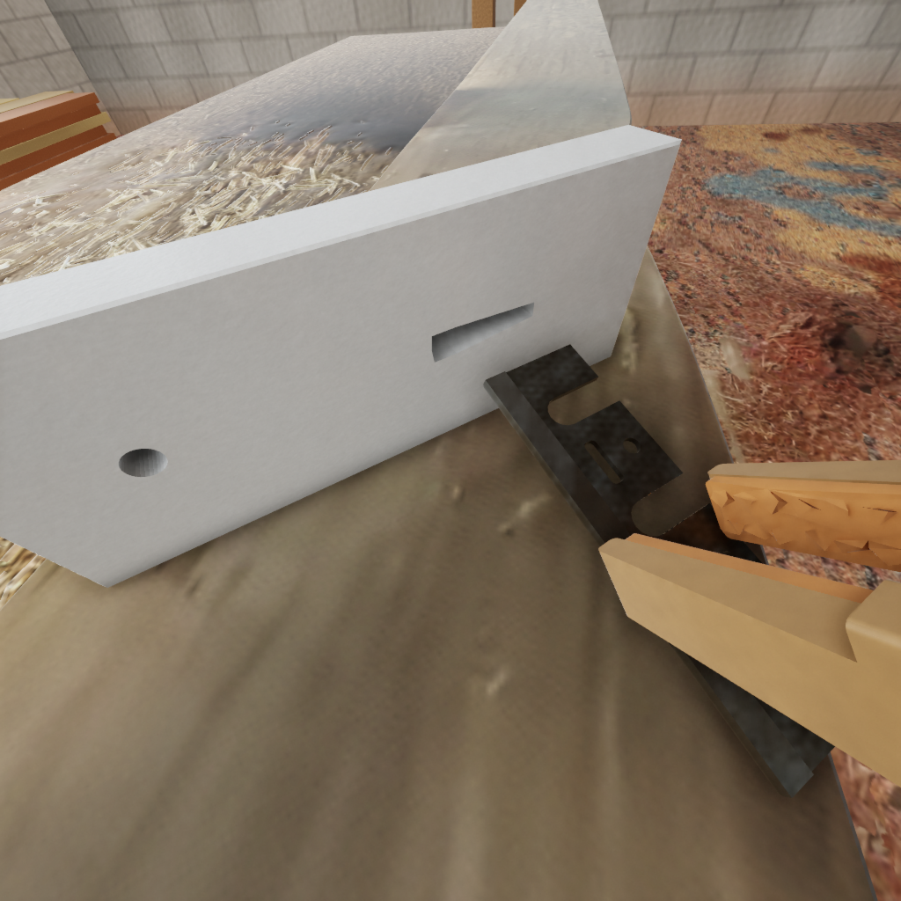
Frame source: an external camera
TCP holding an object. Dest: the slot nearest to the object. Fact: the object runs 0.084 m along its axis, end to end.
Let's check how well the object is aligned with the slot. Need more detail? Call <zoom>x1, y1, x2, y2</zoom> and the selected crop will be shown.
<zoom>430, 150, 900, 620</zoom>
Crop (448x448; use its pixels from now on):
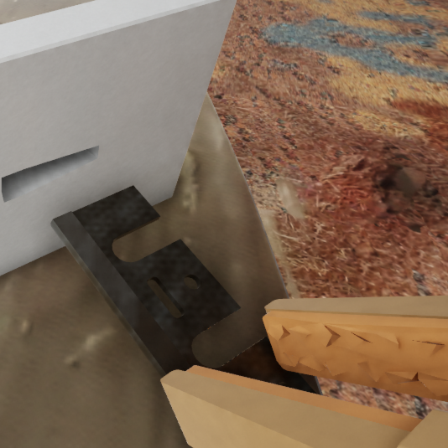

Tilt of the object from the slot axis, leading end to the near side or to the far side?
Near side

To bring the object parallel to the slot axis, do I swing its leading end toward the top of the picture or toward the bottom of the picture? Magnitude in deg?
Down, 7.9°

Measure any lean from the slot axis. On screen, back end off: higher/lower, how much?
Lower, 7.9°

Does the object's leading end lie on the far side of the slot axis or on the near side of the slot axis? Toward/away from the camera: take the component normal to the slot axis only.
Far side

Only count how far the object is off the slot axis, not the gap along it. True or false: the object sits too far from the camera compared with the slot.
True

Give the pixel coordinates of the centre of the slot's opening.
x=51, y=171

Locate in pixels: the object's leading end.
x=92, y=204

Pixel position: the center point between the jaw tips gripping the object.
x=237, y=367

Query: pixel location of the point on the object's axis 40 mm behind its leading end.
x=202, y=341

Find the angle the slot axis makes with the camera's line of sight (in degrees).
46.5°

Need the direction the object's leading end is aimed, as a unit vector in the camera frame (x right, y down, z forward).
[-0.50, -0.79, 0.36]

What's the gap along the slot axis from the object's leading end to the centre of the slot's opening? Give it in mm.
13.9 mm

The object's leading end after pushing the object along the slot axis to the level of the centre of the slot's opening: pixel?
x=61, y=176
